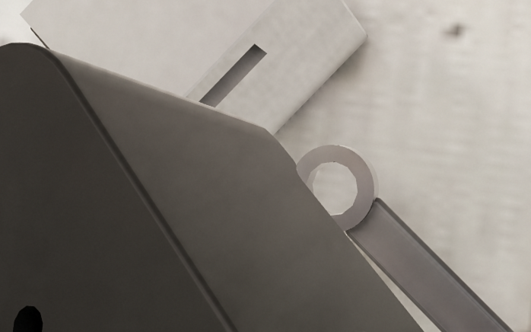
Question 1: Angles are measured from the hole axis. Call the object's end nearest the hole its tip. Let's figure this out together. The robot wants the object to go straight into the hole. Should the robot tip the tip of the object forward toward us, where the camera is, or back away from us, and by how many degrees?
Back away from us, 3.5 degrees.
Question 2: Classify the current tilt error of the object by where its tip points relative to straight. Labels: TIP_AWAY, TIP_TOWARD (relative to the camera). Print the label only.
TIP_TOWARD
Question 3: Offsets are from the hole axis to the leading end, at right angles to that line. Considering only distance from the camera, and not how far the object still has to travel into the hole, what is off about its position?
It is too close to the camera
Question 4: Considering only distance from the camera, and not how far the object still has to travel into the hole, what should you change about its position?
Move it farther from the camera
